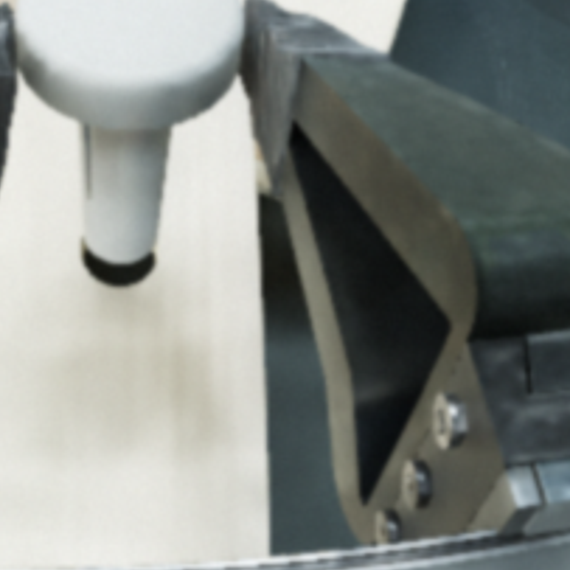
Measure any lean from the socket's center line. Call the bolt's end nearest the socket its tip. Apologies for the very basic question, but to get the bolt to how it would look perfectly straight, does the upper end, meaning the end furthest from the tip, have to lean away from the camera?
No
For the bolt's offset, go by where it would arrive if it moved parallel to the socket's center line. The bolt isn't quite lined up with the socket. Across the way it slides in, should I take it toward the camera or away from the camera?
away
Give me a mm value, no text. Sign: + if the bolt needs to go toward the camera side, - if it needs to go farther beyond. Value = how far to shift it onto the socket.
-4.0
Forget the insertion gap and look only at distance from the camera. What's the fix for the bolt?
Move it away from the camera.
